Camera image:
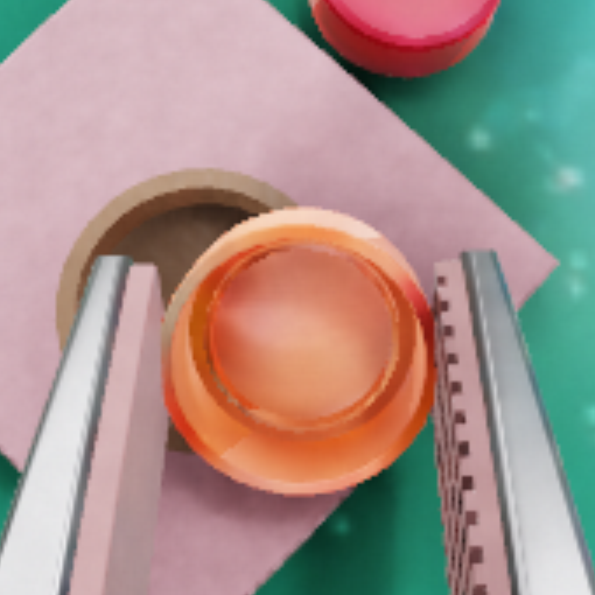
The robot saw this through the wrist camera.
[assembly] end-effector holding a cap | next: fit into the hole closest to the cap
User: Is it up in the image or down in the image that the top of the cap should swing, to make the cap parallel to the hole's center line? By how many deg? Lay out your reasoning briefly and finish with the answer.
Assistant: Lower end at (302, 332)
10 mm back along its center line: (302, 352)
If it were straight, that would be at (303, 321)
The difference has a component of 30.2 px down in the image
At about 8.33 px/mm, that's 30.2 / 8.33 = 3.6 mm
Its top leans asin(3.6 / 10) = 21° that way, so its lower end points up in the image
Answer: up, 21 deg

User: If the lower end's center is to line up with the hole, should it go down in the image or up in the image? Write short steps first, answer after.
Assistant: Lower end at (302, 332), hole at (197, 307)
Gap along the axis ≈ 7.1 mm
Pushed straight in, it lands at (302, 339)
Its miss has a component of 31.2 px down in the image
Scale that way ≈ 7.33 px/mm
Offset = 31.2 / 7.33 = 4.3 mm
Answer: up

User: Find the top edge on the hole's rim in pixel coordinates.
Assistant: (200, 185)

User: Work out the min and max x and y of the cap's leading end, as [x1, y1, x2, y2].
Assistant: [177, 207, 427, 450]

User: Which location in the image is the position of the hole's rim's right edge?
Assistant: (324, 308)

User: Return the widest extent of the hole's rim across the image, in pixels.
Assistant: 250 px

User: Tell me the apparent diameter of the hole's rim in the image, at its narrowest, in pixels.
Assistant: 242 px

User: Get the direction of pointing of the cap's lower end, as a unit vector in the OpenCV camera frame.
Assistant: [0.00, -0.10, 1.00]

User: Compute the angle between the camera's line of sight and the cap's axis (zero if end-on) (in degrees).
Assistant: 14 deg

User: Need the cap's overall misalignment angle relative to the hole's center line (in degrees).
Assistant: 21 deg
